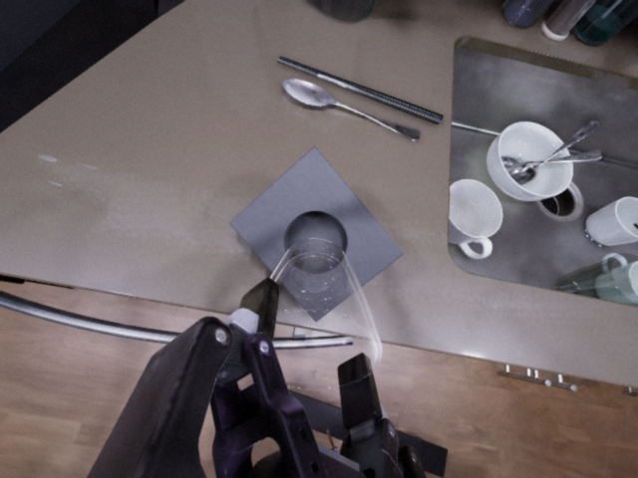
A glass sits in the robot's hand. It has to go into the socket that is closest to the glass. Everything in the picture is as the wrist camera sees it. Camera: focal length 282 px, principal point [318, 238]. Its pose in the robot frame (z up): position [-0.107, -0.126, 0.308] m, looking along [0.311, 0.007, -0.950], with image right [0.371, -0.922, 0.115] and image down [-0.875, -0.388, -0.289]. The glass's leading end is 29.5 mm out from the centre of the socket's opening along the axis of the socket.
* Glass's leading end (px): [314, 261]
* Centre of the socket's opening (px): [315, 243]
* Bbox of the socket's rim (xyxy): [284, 211, 347, 273]
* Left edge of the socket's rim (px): [283, 242]
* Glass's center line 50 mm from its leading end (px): [313, 315]
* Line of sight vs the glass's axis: 41 deg
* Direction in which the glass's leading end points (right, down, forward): [0.01, -0.59, 0.81]
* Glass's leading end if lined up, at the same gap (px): [312, 249]
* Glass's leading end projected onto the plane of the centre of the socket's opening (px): [317, 253]
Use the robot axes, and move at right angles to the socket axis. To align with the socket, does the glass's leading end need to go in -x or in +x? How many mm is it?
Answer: +x, 7.1 mm
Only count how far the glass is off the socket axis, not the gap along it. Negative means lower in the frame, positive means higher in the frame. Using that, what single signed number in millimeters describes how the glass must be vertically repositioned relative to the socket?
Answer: +9.4 mm
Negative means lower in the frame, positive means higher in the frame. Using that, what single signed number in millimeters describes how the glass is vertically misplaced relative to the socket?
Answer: -9.4 mm
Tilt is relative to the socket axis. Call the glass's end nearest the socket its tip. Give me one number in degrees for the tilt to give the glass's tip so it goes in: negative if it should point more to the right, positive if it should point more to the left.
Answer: -3°
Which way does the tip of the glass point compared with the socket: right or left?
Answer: Left
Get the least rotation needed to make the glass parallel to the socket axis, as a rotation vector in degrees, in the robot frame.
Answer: [-12, 24, -6]
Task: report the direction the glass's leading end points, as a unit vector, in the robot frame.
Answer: [0.77, 0.22, -0.60]
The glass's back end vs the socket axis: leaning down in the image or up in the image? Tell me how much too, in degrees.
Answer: Down, 27 deg
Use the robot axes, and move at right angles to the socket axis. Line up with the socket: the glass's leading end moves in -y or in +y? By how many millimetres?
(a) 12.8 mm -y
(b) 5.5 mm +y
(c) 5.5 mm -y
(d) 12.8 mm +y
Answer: b
